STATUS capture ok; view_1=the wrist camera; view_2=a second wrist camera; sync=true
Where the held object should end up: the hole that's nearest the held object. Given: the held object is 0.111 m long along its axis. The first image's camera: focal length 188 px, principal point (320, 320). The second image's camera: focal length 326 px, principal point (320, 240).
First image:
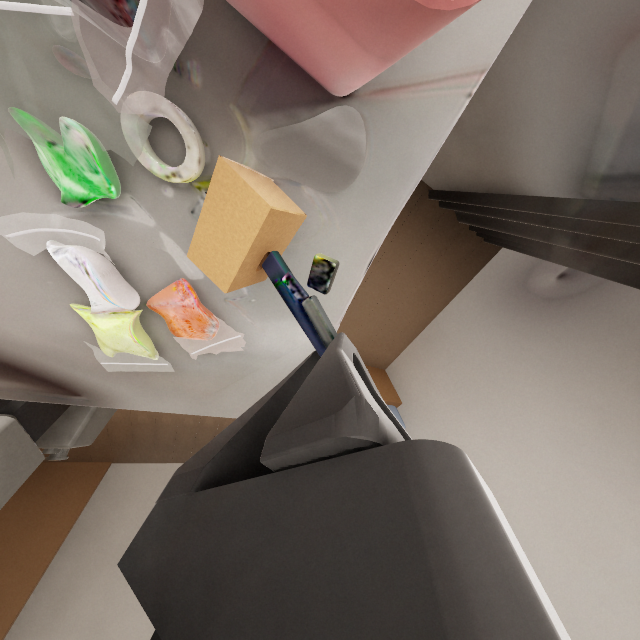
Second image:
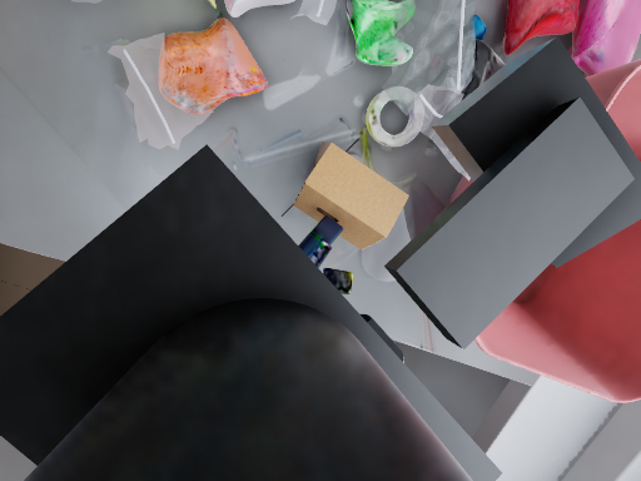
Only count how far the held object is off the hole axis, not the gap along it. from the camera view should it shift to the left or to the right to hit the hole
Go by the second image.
to the left

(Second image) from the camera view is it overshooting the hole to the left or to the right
to the right

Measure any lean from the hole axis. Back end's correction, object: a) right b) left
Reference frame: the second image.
a

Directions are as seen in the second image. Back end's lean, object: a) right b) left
b

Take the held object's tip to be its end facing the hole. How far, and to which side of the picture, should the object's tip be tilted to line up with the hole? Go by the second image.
9.2° to the left

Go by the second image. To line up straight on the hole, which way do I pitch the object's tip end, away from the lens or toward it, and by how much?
Toward the lens, 10.2°

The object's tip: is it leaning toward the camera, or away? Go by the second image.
away

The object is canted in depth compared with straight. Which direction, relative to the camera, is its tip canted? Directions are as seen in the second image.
Away from the camera

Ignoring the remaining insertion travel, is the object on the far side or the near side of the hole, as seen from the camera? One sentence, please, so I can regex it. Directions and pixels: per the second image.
It is on the near side.
